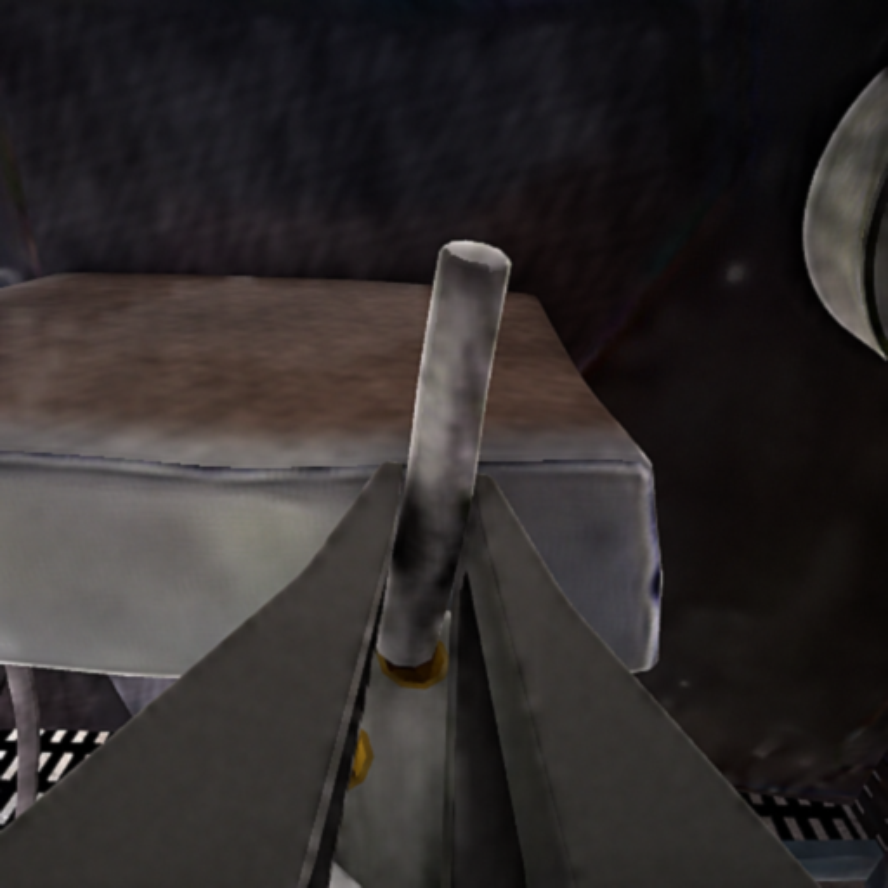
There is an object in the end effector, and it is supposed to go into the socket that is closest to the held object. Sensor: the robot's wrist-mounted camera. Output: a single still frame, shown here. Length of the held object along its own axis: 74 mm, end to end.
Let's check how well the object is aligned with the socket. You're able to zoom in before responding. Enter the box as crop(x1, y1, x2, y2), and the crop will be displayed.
crop(170, 450, 530, 810)
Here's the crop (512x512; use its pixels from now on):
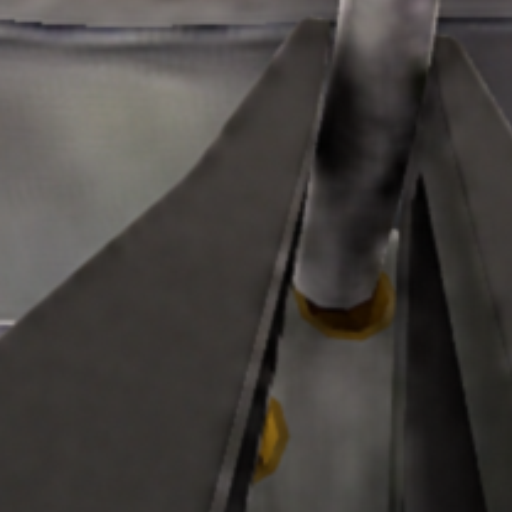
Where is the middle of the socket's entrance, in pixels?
[346, 295]
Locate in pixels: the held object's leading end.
[333, 274]
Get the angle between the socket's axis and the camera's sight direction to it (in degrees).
34°
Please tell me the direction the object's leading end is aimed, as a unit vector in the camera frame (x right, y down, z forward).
[-0.16, 0.79, 0.60]
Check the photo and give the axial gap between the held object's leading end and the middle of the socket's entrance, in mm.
15.4 mm
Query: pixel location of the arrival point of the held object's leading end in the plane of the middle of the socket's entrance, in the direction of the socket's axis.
[319, 339]
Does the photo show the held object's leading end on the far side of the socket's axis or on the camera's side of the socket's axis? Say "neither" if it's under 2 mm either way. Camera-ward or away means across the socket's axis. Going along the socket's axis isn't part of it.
camera's side
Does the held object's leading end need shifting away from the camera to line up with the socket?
yes
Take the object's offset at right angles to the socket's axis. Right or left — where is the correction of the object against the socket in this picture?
Right
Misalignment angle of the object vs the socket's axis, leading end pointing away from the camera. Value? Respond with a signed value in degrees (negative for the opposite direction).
0
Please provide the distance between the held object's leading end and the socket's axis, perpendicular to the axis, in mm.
8.1 mm
